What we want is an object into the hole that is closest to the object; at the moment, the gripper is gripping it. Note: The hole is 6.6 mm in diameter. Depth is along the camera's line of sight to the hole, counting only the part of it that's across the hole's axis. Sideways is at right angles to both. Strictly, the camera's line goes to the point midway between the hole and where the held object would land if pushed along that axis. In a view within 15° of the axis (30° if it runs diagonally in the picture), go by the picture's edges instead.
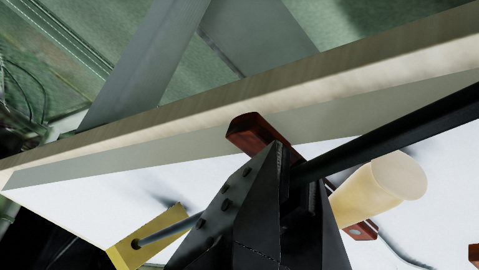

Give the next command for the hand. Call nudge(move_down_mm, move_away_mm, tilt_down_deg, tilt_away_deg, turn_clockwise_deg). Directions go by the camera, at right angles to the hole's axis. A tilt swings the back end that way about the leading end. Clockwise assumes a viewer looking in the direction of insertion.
nudge(-0.7, 2.2, -2, -4, 0)
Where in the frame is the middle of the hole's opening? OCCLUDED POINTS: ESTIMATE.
(136, 244)
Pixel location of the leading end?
(140, 243)
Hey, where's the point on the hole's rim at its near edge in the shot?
(131, 246)
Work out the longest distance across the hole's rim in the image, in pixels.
12
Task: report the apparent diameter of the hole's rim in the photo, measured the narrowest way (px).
11
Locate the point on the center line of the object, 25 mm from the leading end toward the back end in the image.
(158, 235)
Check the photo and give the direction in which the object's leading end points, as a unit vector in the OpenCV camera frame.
[-0.53, 0.34, 0.78]
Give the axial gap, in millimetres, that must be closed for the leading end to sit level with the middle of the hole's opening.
13.9 mm
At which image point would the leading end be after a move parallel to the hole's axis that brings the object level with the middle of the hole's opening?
(133, 246)
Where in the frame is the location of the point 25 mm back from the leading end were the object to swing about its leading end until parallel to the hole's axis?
(154, 235)
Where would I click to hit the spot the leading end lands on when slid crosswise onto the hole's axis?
(143, 240)
